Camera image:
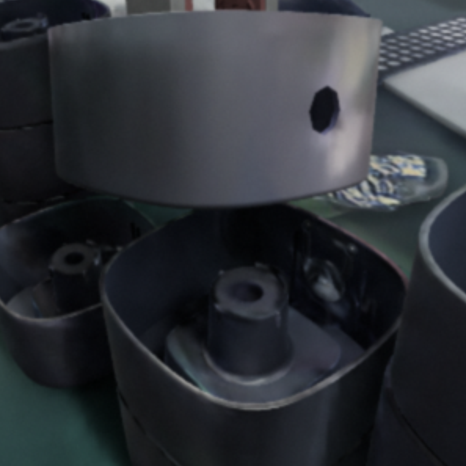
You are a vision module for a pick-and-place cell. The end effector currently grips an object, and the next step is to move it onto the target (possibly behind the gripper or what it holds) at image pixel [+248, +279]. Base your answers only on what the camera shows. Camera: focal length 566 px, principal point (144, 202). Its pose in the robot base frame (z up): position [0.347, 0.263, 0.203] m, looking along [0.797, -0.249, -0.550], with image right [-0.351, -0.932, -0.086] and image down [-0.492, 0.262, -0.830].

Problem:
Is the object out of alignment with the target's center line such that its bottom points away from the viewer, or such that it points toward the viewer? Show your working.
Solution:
If it were straight, the object would be seen about 59° from end-on
It's seen about 80° from end-on
Its top leans 80 - 59 = 21° away from the viewer, so its bottom points toward the viewer
Answer: Toward
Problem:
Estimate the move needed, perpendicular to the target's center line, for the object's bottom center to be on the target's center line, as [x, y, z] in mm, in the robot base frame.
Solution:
[-18.7, -4.5, 0.0]
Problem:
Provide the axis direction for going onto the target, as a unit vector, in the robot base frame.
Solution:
[0.00, 0.00, -1.00]
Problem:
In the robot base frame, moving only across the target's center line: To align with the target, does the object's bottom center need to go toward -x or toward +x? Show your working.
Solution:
Move to the right ≈ 12.6 mm, along [-0.46, -0.89, 0.00]
Move away from the viewer ≈ -14.5 mm, along [0.89, -0.46, 0.00]
x: 12.6 × -0.46 + -14.5 × 0.89 = -18.7 mm
Answer: -x
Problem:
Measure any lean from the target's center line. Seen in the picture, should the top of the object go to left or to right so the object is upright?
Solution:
left
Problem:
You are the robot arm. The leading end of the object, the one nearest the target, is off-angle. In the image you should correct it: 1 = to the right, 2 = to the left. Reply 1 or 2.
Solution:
1
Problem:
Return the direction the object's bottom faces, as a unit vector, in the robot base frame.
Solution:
[-0.30, 0.19, -0.93]
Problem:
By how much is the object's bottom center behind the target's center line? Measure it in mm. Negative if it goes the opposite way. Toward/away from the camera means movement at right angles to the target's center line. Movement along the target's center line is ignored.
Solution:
14.5
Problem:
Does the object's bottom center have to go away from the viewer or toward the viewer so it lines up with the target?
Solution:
Toward
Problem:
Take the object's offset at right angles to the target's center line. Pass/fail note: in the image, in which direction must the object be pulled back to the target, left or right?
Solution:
Right
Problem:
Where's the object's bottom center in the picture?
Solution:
(206, 174)
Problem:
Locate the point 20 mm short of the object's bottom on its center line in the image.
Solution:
(207, 107)
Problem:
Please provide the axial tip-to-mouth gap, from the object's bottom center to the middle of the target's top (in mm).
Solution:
28.3
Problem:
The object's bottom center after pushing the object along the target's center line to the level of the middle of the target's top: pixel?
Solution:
(208, 248)
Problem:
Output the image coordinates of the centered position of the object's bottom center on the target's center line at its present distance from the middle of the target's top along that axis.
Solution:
(250, 201)
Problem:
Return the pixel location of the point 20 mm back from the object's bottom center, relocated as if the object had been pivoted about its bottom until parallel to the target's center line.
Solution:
(204, 114)
